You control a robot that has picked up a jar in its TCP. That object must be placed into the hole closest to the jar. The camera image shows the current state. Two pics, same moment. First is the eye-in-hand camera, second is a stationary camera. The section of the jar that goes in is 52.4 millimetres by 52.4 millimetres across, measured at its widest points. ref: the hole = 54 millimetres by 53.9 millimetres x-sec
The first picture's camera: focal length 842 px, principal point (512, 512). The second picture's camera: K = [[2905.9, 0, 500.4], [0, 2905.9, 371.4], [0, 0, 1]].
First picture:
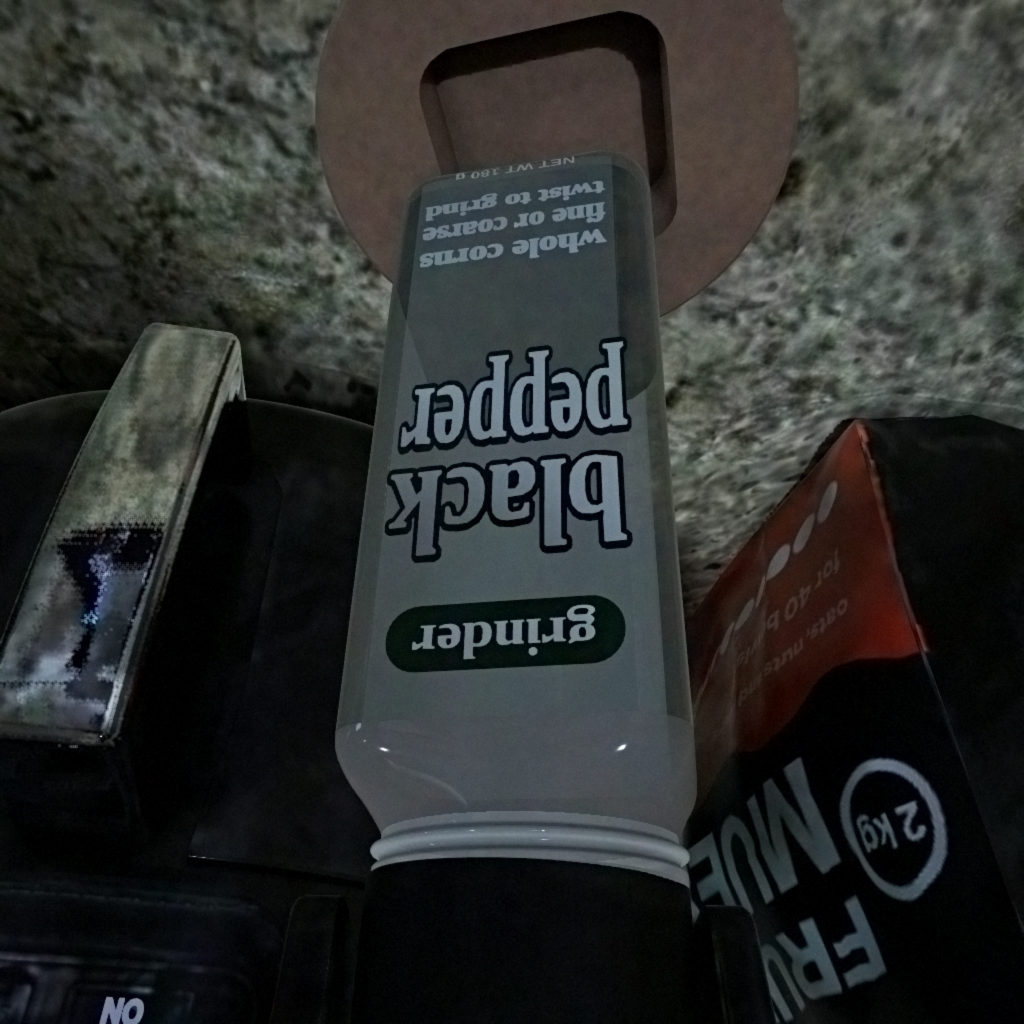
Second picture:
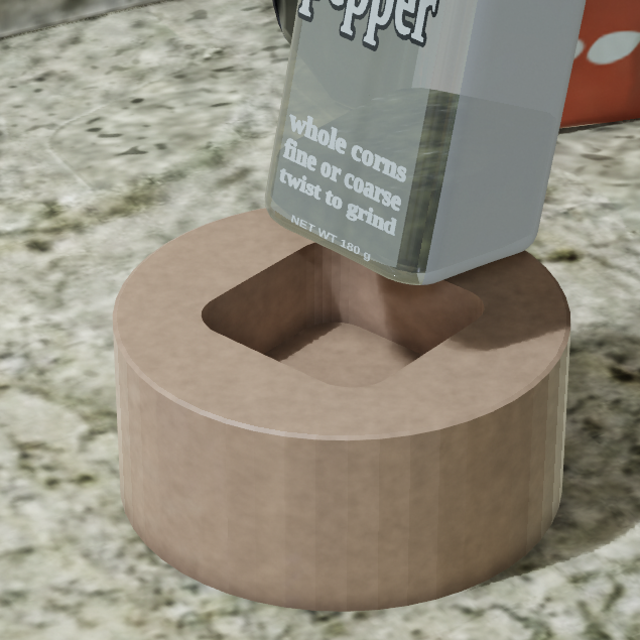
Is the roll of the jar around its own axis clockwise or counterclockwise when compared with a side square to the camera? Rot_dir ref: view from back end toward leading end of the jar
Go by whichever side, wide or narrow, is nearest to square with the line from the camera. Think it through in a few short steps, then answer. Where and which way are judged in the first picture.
Across its leading end, its midline runs from (435, 264) to (647, 234)
Square to the camera, that would run from (432, 249) to (647, 250)
So it's rolled about 11° counterclockwise
Final answer: counterclockwise

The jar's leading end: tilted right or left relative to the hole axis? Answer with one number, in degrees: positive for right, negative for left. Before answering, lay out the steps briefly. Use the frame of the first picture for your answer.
Leading end at (539, 250)
50 mm back along its center line: (536, 427)
If it were straight, that would be at (539, 394)
The difference has a component of 4.4 px left
At about 5.15 px/mm, that's 4.4 / 5.15 = 0.9 mm
Its back end leans asin(0.9 / 50) = 1° that way, so its leading end points right
Final answer: 1

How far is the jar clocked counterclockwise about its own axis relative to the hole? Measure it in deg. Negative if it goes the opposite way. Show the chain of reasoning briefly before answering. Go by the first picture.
Across its leading end, its midline runs from (435, 264) to (647, 234)
Matched to the hole, that would run from (436, 265) to (647, 233)
So it's rolled about 1° clockwise
Final answer: -1

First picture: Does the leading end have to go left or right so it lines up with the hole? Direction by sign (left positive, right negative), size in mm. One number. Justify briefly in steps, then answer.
Leading end at (539, 250), hole at (554, 154)
Gap along the axis ≈ 17.9 mm
Pushed straight in, it lands at (539, 209)
Its miss has a component of 16.4 px left
Scale that way ≈ 4.23 px/mm
Offset = 16.4 / 4.23 = 3.9 mm
Final answer: -3.9

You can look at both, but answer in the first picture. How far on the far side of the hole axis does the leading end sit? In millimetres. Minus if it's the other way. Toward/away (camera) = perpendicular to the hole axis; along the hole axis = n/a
13.6

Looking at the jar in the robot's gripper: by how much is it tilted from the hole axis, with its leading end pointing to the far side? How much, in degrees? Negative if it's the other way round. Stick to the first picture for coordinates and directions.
-11
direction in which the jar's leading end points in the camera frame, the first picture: [0.03, -0.86, 0.51]
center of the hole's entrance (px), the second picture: (342, 310)
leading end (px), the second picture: (397, 233)
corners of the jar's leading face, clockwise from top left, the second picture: (252, 216), (383, 176), (539, 250), (412, 296)
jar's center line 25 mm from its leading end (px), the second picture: (415, 137)
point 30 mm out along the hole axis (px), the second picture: (343, 201)
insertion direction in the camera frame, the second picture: [-0.03, 0.84, 0.54]
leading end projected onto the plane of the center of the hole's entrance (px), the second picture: (396, 298)

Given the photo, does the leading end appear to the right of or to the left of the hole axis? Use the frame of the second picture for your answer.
right

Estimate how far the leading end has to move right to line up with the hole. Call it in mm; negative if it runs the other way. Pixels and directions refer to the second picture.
-12.8
